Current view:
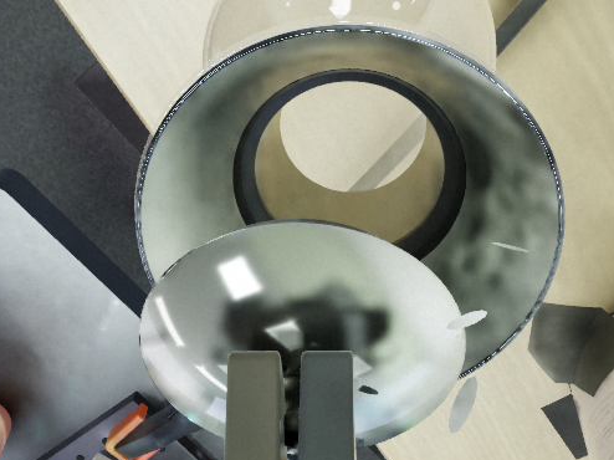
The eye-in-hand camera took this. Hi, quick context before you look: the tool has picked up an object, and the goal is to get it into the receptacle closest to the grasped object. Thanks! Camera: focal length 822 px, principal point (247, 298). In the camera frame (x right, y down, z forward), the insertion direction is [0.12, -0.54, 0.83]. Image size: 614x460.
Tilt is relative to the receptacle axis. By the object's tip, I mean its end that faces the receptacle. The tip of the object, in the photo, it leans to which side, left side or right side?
left
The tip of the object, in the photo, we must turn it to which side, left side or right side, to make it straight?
right
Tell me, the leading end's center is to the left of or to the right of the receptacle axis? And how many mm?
Left, 5.4 mm
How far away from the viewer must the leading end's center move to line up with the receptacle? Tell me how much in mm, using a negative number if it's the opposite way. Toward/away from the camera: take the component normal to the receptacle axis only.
0.2
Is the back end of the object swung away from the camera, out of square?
Yes
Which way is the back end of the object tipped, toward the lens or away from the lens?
Away from the lens
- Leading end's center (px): (301, 322)
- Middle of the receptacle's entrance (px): (339, 239)
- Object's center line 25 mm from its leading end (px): (294, 444)
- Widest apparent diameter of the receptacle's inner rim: 411 px
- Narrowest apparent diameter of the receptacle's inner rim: 362 px
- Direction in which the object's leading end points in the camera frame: [0.08, -0.67, 0.74]
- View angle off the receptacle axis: 29°
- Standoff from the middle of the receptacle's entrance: 29.6 mm
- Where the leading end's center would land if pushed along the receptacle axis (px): (311, 236)
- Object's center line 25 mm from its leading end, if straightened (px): (288, 424)
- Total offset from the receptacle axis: 5.4 mm
